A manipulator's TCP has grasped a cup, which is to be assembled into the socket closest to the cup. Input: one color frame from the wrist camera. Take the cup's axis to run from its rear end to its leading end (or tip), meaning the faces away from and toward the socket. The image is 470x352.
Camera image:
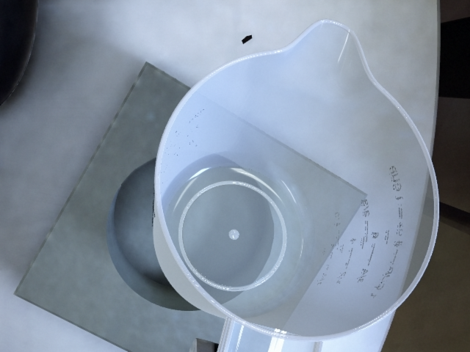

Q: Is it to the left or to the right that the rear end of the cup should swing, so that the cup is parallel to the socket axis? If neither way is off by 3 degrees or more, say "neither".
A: left
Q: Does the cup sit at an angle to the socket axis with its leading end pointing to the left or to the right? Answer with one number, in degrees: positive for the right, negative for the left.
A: -13
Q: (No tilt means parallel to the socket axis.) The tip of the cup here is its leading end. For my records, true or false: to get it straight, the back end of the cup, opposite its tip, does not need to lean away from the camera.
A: False
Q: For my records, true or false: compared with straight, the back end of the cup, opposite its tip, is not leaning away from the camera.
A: True
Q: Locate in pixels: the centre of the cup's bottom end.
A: (233, 234)
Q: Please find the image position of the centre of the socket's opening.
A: (191, 232)
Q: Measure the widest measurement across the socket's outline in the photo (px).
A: 168 px
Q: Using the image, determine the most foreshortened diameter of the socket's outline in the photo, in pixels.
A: 159 px
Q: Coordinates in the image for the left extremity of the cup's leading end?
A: (159, 245)
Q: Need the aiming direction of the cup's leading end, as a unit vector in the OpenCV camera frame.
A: [-0.23, 0.26, 0.94]
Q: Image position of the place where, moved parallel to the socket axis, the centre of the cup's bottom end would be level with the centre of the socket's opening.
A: (230, 224)
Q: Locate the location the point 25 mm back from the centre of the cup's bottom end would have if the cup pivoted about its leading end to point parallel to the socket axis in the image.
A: (239, 253)
